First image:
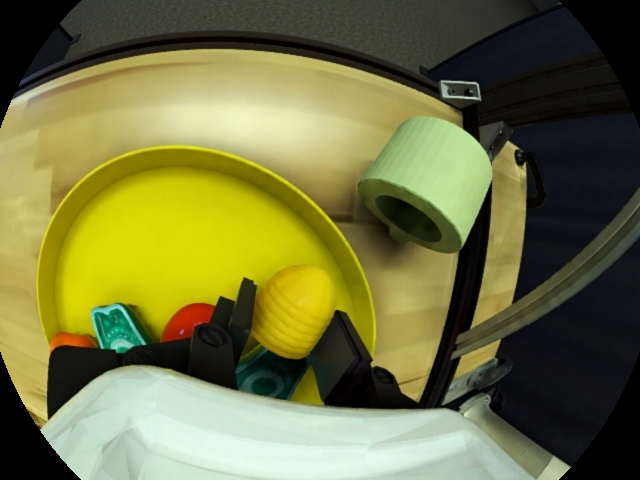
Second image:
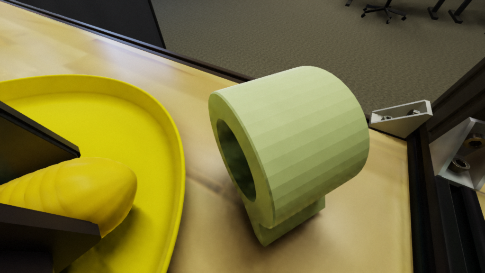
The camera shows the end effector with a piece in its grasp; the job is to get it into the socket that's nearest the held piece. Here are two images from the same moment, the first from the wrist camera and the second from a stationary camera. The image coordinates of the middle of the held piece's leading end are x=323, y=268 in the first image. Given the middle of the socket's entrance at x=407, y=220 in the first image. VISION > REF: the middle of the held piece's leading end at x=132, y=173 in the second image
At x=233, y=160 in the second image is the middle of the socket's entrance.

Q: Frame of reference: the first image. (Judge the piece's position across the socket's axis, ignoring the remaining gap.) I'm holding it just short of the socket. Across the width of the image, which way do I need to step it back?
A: To the right.
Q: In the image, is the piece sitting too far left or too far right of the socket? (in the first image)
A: Left
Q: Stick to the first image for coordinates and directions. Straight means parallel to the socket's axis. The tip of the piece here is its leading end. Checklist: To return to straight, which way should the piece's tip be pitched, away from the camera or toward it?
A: The tip should be pitched 9° away from the camera.
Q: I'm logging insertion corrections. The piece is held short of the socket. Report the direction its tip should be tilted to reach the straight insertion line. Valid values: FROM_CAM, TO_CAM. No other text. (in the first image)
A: FROM_CAM
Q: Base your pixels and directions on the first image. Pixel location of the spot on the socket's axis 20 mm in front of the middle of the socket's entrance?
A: x=387, y=253
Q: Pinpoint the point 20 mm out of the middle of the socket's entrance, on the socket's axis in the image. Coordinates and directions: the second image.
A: x=190, y=179
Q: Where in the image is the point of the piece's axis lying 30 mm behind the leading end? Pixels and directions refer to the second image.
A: x=66, y=209
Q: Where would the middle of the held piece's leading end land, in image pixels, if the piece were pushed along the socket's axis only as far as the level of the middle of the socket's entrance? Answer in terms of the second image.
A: x=218, y=140
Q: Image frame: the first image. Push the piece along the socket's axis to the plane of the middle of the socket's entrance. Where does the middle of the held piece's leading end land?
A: x=373, y=196
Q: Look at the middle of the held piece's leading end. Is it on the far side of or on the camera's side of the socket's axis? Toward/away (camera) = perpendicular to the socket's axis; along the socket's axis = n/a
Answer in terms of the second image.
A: Far side
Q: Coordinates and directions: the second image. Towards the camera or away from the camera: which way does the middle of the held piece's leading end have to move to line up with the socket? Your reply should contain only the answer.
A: Towards
